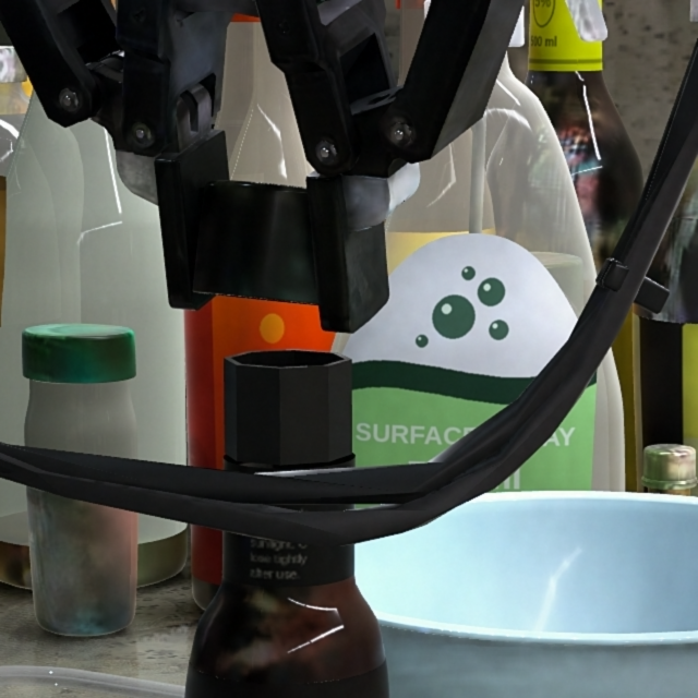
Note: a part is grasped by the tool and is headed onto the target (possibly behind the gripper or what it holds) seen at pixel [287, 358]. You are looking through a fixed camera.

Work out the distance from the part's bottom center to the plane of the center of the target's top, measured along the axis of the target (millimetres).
12 mm
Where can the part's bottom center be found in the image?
(267, 300)
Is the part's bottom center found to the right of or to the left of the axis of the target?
left
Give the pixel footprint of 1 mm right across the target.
4.4
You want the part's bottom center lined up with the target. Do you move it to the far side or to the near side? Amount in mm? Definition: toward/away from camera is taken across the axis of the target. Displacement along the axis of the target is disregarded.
near side, 6 mm
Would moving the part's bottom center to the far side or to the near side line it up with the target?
near side
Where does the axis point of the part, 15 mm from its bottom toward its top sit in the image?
(274, 234)
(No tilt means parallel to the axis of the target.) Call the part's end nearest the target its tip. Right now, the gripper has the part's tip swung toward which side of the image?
Left
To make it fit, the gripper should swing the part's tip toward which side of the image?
Right
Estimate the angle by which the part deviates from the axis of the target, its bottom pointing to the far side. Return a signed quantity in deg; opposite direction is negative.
-7
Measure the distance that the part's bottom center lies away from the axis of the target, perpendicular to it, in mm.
7 mm
